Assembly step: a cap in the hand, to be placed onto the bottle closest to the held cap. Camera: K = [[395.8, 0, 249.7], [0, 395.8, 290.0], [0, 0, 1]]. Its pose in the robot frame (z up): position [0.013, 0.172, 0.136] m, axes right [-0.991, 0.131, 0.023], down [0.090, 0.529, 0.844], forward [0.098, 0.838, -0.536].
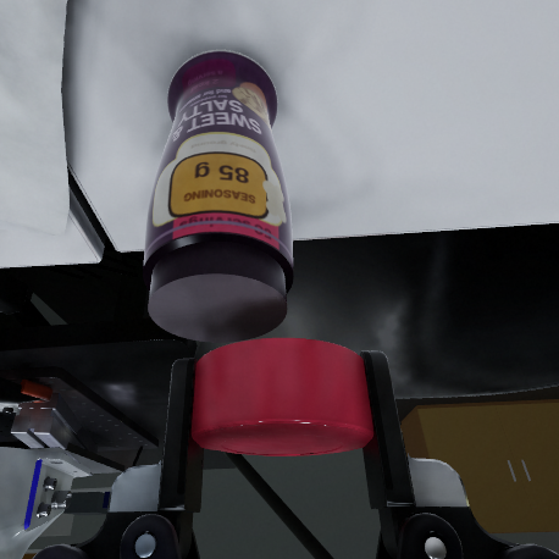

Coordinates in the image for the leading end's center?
(279, 371)
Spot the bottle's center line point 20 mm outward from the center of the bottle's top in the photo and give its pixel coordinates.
(217, 376)
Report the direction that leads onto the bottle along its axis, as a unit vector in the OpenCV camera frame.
[-0.02, -0.84, 0.54]
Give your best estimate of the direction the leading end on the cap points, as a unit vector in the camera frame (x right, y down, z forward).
[0.01, -0.86, 0.51]
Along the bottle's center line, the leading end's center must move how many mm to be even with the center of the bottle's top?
16.5 mm
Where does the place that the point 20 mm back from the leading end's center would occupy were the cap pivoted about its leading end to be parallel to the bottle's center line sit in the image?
(283, 441)
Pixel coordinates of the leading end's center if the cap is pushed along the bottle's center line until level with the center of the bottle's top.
(276, 321)
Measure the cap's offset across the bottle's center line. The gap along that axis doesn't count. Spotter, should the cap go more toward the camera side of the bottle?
Yes
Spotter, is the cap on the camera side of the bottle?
No
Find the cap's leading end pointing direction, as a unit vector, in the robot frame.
[-0.04, -0.03, -1.00]
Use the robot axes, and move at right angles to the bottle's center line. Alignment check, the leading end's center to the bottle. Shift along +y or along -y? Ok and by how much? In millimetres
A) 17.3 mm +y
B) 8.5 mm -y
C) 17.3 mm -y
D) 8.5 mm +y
B
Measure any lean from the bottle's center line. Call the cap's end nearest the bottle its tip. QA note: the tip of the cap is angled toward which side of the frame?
Right
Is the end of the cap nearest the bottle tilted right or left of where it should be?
right
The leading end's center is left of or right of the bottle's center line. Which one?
Right
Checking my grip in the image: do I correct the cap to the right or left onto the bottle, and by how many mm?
Left, 17.9 mm
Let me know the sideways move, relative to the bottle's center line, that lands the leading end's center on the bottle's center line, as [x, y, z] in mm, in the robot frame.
[17.0, -8.5, 0.0]
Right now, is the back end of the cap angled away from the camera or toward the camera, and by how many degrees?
Away from the camera, 2 degrees
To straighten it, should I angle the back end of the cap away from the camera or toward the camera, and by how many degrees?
Toward the camera, 2 degrees
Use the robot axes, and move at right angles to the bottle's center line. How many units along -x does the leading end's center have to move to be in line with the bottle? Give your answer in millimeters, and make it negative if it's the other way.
-17.0
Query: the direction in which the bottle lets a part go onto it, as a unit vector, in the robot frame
[0.00, 0.00, -1.00]
